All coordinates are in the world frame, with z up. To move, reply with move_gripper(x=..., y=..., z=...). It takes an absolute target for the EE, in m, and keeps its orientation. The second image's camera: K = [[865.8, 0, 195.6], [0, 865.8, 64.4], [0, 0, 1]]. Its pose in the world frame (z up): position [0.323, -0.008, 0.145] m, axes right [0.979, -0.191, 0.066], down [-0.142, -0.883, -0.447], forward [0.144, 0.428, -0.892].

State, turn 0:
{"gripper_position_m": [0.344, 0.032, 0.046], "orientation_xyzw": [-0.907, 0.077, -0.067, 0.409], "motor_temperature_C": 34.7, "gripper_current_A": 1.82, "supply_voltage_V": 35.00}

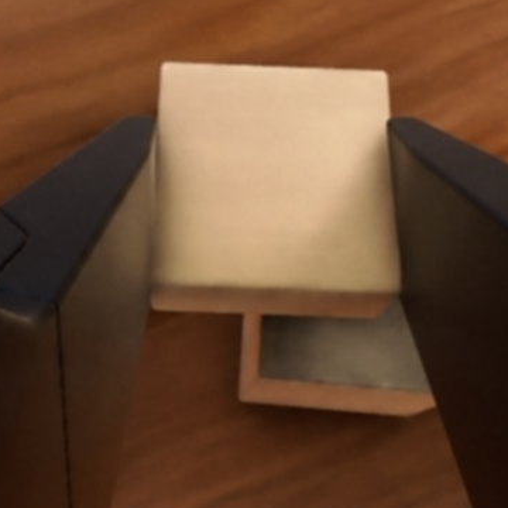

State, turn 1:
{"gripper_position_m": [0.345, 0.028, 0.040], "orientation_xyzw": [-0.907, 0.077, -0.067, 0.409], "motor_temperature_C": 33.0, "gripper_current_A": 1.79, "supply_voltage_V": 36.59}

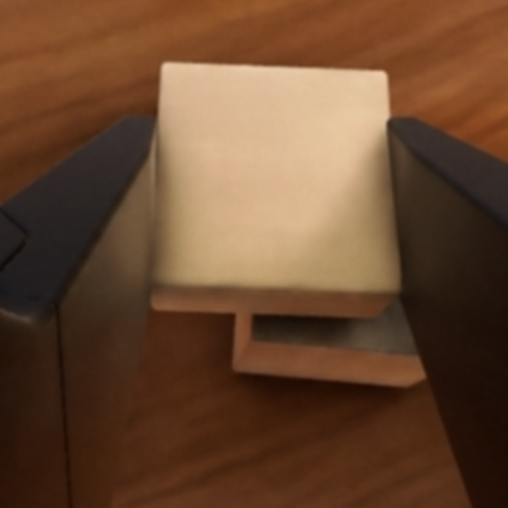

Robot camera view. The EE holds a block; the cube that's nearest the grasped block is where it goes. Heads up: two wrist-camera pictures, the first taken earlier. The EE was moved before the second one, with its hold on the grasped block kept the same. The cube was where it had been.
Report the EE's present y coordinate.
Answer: 0.028 m
